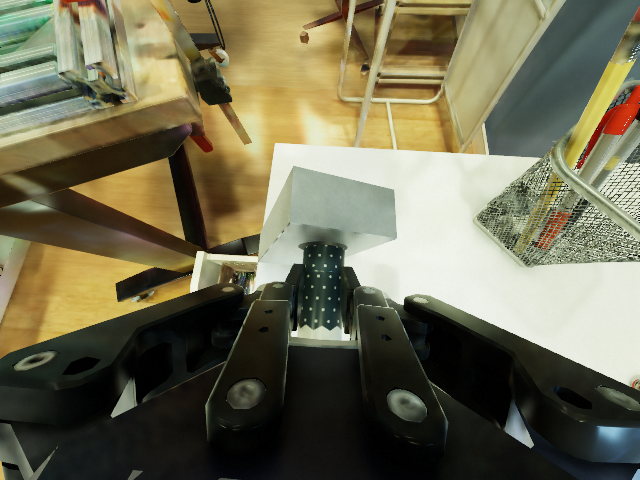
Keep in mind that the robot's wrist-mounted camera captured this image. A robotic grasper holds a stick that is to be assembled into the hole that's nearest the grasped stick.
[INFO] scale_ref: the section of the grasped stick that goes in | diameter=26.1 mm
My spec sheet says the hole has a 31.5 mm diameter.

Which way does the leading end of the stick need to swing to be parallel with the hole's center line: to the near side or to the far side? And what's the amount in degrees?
Far side, 1°
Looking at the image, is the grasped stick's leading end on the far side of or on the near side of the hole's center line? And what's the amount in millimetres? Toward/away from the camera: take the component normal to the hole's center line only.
Hard to tell from this view: probably between 8.0 mm to the near side and 4.0 mm to the far side. A closer look or another angle would help.
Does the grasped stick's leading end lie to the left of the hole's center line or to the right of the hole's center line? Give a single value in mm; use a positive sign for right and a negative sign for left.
0.9
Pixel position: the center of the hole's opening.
(322, 247)
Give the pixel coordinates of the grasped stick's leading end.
(324, 249)
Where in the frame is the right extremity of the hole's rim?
(347, 248)
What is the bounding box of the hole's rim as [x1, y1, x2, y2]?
[298, 241, 347, 252]
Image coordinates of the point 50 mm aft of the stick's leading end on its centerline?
(320, 334)
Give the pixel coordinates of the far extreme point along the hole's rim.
(322, 252)
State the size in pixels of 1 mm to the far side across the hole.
0.4
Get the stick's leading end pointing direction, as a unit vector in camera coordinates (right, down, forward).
[0.04, -0.97, 0.24]
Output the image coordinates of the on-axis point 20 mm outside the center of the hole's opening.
(322, 279)
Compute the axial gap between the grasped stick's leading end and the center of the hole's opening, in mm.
1.3 mm
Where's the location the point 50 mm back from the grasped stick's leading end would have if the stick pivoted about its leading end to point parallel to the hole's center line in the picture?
(322, 334)
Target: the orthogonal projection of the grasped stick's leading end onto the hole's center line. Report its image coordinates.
(322, 249)
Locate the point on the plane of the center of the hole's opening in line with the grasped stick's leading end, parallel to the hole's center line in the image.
(324, 247)
